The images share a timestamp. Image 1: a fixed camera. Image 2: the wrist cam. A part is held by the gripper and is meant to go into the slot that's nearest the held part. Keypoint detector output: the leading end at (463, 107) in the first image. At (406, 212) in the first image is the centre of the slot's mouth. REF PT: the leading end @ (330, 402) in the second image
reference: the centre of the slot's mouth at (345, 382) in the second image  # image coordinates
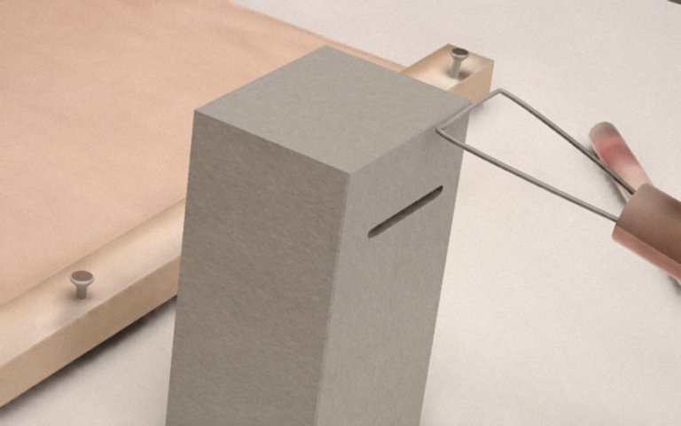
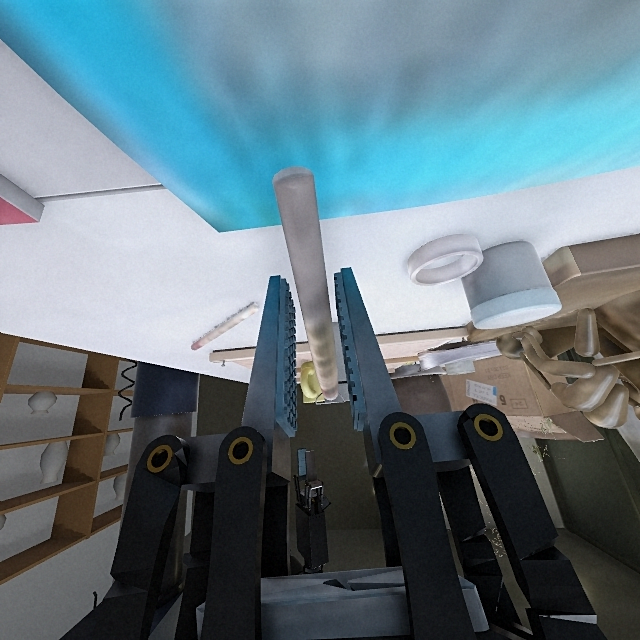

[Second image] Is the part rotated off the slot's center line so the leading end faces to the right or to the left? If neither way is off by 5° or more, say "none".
none
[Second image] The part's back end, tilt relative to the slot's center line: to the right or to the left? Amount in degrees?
left, 3°
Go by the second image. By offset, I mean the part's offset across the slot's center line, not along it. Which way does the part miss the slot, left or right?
left
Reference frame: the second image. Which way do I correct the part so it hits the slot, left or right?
right
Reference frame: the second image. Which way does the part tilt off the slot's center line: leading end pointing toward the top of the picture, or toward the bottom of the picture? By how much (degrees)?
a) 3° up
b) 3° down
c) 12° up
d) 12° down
d
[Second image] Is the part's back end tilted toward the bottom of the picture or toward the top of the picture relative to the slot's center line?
up
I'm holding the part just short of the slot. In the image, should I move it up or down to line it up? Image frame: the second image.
up
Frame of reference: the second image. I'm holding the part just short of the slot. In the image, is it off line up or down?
down
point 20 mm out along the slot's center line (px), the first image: (471, 239)
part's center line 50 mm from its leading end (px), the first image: (625, 203)
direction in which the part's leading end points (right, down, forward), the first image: [-0.81, -0.51, 0.31]
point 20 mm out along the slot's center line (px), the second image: (346, 380)
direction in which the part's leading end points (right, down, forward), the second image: [0.08, 0.50, 0.86]
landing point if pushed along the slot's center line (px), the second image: (330, 402)
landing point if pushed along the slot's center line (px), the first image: (459, 106)
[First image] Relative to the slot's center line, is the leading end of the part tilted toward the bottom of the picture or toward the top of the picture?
up
